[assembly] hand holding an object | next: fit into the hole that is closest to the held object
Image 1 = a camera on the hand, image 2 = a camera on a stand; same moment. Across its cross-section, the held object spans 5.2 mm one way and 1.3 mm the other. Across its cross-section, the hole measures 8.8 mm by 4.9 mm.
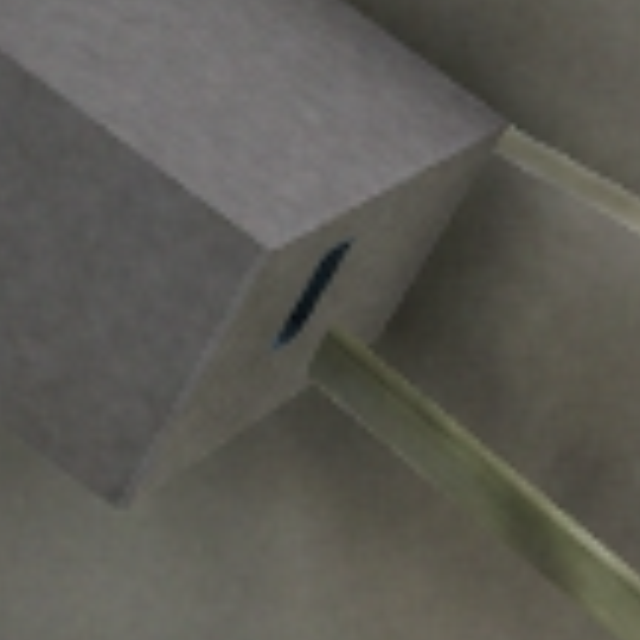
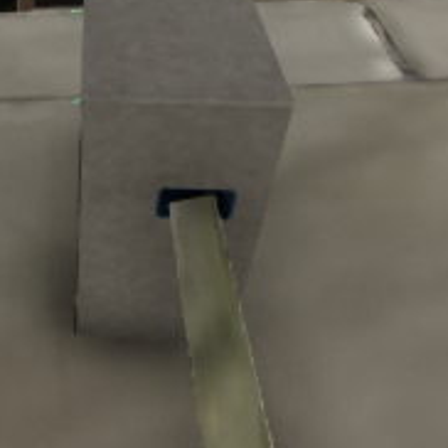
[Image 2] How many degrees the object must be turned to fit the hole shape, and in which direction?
18.0° clockwise

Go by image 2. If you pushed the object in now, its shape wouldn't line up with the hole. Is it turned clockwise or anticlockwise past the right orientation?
It's turned anticlockwise past it.

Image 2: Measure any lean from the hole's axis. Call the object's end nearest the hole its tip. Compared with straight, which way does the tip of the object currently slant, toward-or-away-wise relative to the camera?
Away from the camera

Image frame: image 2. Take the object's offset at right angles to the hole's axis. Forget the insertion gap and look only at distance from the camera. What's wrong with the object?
Too close to the camera.

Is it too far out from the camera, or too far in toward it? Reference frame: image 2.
Too far in toward the camera, 3.7 mm.

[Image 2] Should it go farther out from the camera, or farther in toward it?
Farther out from the camera, 3.7 mm.
